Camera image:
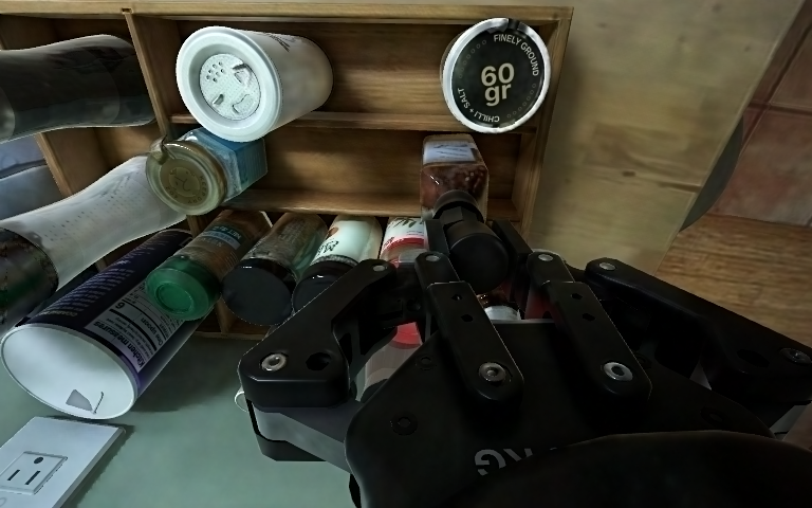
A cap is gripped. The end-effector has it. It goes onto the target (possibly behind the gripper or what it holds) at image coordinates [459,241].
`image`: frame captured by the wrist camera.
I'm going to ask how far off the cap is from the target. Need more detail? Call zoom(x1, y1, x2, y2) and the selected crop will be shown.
zoom(400, 190, 530, 320)
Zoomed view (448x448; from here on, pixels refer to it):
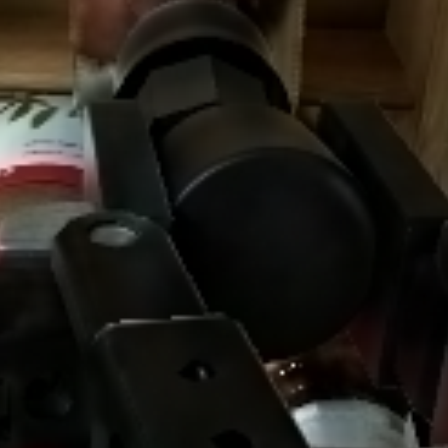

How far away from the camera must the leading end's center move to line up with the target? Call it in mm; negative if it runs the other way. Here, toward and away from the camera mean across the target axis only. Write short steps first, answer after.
Leading end at (234, 200), target at (205, 176)
Gap along the axis ≈ 3.8 mm
Pushed straight on, it lands at (231, 186)
Its miss has a component of 14.0 px away from the camera
Scale that way ≈ 6.75 px/mm
Offset = 14.0 / 6.75 = 2.1 mm
Final answer: -2.1

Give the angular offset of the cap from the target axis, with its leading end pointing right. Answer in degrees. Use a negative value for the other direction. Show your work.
Leading end at (234, 200)
20 mm back along its center line: (267, 261)
If it were straight, that would be at (249, 282)
The difference has a component of 21.6 px right
At about 8.82 px/mm, that's 21.6 / 8.82 = 2.4 mm
Its back end leans asin(2.4 / 20) = 7° that way, so its leading end points left
Final answer: -7

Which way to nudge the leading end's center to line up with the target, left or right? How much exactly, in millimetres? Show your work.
Leading end at (234, 200), target at (205, 176)
Gap along the axis ≈ 3.8 mm
Pushed straight on, it lands at (231, 186)
Its miss has a component of 24.3 px right
Scale that way ≈ 7.67 px/mm
Offset = 24.3 / 7.67 = 3.2 mm
Final answer: left, 3.2 mm

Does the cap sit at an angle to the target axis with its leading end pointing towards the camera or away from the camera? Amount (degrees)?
away, 7°
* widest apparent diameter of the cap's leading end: 203 px
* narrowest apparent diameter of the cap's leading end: 185 px
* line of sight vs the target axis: 27°
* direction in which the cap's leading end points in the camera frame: [-0.03, -0.36, 0.93]
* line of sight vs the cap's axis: 23°
